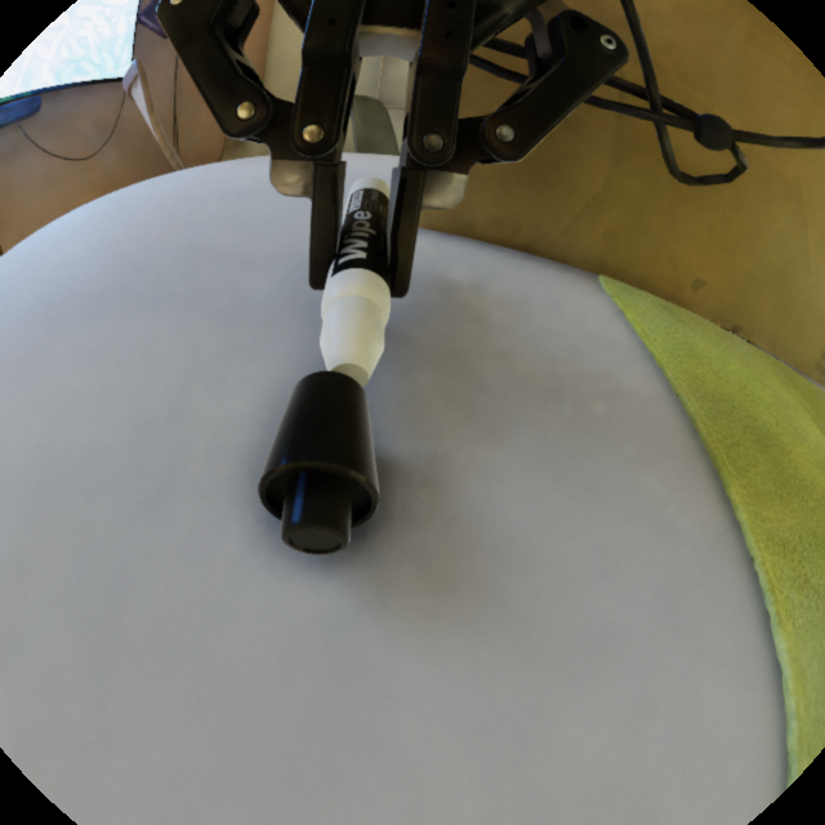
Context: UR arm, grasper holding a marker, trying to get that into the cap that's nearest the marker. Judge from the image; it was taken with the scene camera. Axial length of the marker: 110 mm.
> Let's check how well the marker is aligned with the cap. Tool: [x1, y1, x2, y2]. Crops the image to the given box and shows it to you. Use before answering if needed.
[210, 230, 480, 500]
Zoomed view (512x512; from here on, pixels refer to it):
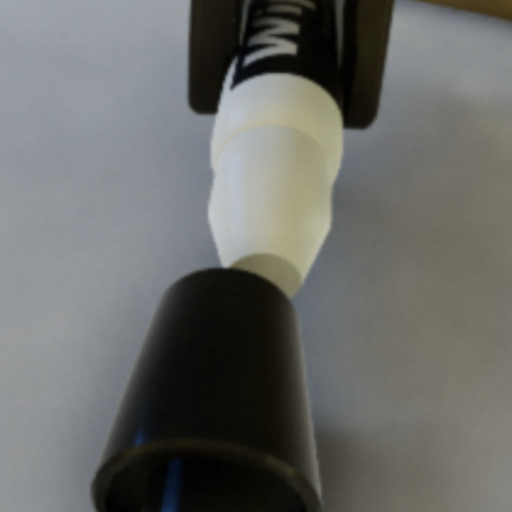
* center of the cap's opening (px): (226, 326)
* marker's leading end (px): (263, 279)
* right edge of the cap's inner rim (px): (296, 334)
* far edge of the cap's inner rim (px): (222, 376)
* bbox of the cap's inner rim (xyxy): [157, 269, 297, 376]
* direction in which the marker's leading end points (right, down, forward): [0.05, 0.79, -0.61]
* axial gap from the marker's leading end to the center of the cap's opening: 4.7 mm

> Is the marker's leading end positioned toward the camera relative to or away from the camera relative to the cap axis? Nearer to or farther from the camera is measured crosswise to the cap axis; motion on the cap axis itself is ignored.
toward

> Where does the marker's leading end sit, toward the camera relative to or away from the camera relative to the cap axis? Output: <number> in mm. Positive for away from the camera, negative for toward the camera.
-3.0

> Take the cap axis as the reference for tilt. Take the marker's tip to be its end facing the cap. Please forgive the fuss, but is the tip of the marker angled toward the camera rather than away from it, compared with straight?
No

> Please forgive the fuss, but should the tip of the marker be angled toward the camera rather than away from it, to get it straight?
Yes
